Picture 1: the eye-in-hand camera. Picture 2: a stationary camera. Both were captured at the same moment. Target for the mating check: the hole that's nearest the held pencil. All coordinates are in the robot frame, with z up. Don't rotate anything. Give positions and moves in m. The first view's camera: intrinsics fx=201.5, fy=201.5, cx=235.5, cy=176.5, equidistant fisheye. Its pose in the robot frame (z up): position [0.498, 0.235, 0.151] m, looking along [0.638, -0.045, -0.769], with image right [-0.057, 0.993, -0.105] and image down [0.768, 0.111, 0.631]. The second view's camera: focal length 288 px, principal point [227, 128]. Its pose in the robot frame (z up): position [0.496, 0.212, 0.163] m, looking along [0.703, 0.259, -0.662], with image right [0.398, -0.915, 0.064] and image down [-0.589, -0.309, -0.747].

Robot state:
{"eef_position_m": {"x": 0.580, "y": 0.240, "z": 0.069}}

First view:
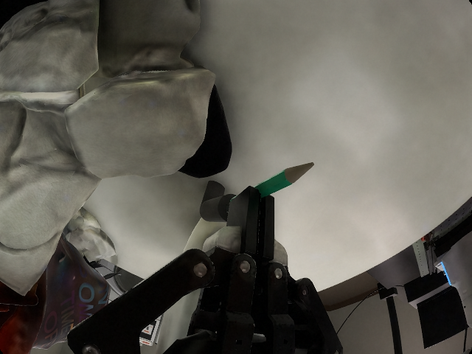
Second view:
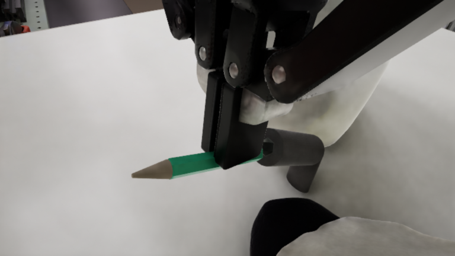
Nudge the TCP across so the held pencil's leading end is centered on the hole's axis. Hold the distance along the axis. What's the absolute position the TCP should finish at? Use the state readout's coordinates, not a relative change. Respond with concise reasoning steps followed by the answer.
Now at {"x": 0.580, "y": 0.240, "z": 0.069}
Move by {"x": 0.002, "y": 0.001, "z": 0.002}
x: 0.580 + 0.002 = 0.582
y: 0.240 + 0.001 = 0.241
z: 0.069 + 0.002 = 0.071
Final answer: {"x": 0.582, "y": 0.241, "z": 0.071}
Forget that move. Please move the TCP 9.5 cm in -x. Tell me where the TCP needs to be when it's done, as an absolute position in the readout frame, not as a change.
{"x": 0.485, "y": 0.240, "z": 0.069}
